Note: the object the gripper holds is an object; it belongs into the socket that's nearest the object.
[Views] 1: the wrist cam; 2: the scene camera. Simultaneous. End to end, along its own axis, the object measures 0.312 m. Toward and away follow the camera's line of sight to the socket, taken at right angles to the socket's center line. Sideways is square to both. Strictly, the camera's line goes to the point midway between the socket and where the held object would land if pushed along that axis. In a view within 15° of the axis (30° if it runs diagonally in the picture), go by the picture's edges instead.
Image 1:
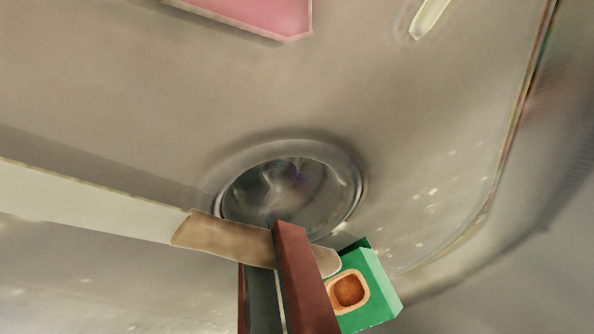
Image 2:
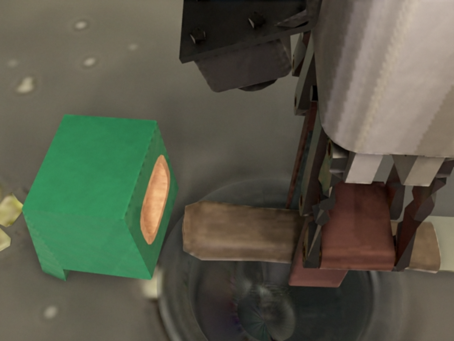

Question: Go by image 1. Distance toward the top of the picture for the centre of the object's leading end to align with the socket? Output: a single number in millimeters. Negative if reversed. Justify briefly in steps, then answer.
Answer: Leading end at (332, 266), socket at (344, 291)
Gap along the axis ≈ 7.9 mm
Pushed straight in, it lands at (336, 266)
Its miss has a component of 26.4 px toward the top of the picture
Scale that way ≈ 1.57 px/mm
Offset = 26.4 / 1.57 = 16.8 mm
=> -16.8
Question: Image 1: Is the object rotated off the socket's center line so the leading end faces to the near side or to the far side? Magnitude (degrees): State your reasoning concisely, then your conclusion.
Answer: Leading end at (332, 266)
50 mm back along its center line: (279, 252)
If it were straight, that would be at (296, 268)
The difference has a component of 17.3 px to the far side
At about 1.49 px/mm, that's 17.3 / 1.49 = 11.6 mm
Its tail end leans asin(11.6 / 50) = 13° that way, so its leading end points to the near side
=> Near side, 13 deg
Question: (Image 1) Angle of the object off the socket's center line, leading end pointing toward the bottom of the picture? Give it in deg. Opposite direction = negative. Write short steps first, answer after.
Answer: Leading end at (332, 266)
50 mm back along its center line: (279, 252)
If it were straight, that would be at (296, 268)
The difference has a component of 19.6 px toward the top of the picture
At about 1.91 px/mm, that's 19.6 / 1.91 = 10.3 mm
Its tail end leans asin(10.3 / 50) = 12° that way, so its leading end points toward the bottom of the picture
=> +12
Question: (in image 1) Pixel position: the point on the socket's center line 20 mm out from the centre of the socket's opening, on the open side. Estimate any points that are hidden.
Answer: (333, 295)
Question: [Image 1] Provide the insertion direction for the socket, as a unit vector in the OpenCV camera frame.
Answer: [0.52, 0.35, 0.78]
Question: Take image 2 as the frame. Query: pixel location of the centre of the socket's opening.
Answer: (156, 199)
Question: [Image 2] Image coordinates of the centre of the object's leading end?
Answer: (181, 227)
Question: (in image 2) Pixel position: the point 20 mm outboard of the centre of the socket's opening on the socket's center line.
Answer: (204, 203)
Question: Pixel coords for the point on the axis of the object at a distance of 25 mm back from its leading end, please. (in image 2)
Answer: (242, 232)
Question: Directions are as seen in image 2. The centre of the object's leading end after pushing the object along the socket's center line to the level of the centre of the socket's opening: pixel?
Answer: (163, 225)
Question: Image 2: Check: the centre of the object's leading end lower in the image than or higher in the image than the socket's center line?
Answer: Lower
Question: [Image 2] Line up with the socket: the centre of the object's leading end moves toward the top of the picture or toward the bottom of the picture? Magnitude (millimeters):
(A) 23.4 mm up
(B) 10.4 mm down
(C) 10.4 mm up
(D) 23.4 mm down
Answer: C
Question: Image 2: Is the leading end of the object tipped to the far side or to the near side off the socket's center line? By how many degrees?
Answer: Near side, 18 deg
